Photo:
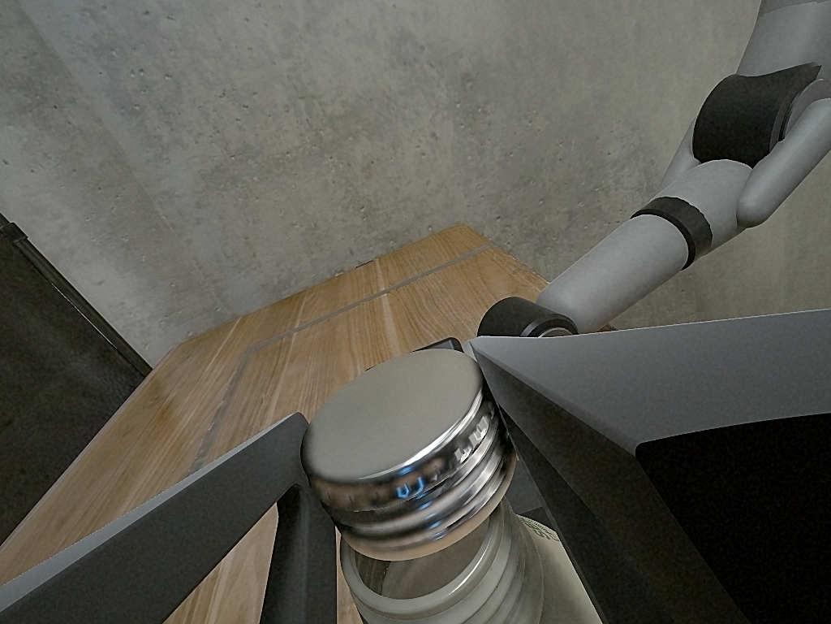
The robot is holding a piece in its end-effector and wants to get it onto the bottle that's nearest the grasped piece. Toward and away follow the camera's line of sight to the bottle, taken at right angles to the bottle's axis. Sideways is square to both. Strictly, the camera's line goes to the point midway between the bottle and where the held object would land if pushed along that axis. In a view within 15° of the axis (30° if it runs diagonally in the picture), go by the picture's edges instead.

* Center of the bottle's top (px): (416, 515)
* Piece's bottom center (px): (422, 467)
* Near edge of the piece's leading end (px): (465, 536)
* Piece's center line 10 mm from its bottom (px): (403, 429)
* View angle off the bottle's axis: 41 degrees
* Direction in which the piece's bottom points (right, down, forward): [0.39, 0.86, 0.33]
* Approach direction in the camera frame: [0.36, 0.83, 0.42]
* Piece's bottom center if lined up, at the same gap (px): (407, 499)
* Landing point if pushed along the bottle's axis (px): (430, 482)

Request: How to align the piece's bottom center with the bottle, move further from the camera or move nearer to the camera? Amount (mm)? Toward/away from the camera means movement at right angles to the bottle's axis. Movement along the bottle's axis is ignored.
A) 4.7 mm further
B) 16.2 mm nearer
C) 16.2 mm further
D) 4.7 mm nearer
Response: D

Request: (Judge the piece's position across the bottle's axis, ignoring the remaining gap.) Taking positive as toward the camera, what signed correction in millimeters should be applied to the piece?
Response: +4.7 mm

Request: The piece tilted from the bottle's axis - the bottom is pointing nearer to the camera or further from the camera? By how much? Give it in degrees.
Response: 5 degrees nearer

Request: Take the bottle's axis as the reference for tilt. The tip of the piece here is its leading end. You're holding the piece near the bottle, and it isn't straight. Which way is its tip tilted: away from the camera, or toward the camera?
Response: toward

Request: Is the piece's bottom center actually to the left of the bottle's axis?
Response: No
